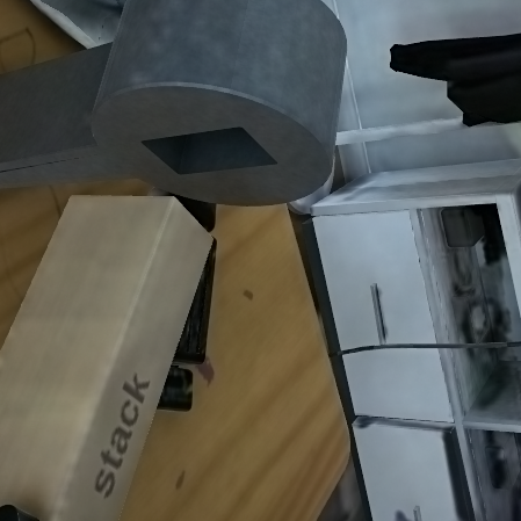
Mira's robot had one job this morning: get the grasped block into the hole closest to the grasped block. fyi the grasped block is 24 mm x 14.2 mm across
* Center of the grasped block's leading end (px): x=141, y=215
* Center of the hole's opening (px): x=208, y=152
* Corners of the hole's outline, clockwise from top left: x=139, y=141, x=241, y=126, x=278, y=163, x=179, y=175
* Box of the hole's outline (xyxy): [139, 126, 278, 175]
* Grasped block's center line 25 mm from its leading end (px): x=89, y=347
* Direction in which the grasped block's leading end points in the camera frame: [0.33, -0.78, 0.53]
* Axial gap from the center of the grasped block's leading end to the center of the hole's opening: 2.3 cm
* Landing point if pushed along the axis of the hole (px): x=167, y=109
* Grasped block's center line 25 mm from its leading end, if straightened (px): x=106, y=353

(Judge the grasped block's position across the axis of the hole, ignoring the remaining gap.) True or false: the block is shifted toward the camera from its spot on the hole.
True

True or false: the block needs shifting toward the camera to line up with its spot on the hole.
False

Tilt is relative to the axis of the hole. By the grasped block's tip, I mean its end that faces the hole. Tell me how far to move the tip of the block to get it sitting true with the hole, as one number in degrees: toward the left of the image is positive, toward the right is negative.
7°

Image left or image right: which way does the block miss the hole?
Image left

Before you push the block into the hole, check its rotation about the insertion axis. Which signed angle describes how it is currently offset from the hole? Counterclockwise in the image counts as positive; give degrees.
-2°

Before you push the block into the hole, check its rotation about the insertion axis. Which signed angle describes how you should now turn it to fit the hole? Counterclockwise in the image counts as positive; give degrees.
+2°

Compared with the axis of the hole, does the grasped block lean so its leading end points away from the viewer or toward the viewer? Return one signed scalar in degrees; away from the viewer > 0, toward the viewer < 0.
1
